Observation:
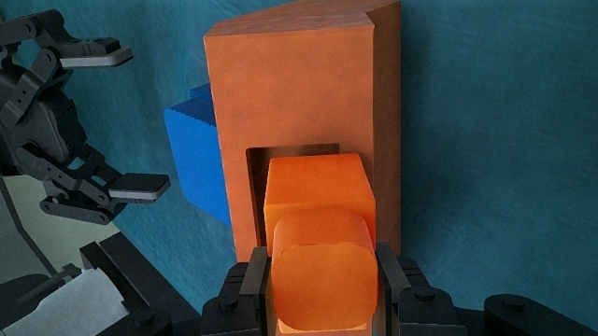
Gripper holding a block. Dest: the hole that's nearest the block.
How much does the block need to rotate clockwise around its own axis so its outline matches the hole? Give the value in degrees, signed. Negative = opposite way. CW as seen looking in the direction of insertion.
-1

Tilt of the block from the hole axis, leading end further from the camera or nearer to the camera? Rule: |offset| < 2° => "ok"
further

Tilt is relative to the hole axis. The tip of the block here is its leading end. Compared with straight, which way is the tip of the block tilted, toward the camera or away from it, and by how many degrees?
Away from the camera, 4°

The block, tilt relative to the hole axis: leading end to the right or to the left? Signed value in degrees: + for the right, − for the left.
-1

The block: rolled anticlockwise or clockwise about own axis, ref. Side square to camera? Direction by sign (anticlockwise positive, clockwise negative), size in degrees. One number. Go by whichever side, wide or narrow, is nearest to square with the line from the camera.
-2

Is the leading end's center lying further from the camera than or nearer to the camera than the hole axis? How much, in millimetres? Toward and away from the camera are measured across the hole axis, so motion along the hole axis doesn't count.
further, 1.9 mm

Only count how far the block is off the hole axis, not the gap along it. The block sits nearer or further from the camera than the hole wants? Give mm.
Further, 1.9 mm.

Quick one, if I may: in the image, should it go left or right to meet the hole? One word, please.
left

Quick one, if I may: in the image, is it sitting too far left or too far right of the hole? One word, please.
right

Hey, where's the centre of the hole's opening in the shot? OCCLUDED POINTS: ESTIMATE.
(298, 222)

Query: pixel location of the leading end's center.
(317, 232)

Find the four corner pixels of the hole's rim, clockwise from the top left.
(245, 148), (341, 142), (345, 286), (263, 290)

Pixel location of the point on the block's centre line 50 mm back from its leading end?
(325, 319)

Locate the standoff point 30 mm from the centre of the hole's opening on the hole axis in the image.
(298, 271)

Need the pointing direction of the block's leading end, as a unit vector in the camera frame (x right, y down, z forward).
[-0.01, -0.38, 0.93]

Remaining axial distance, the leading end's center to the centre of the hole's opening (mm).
4.4 mm

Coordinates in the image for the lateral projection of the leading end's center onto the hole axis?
(298, 228)
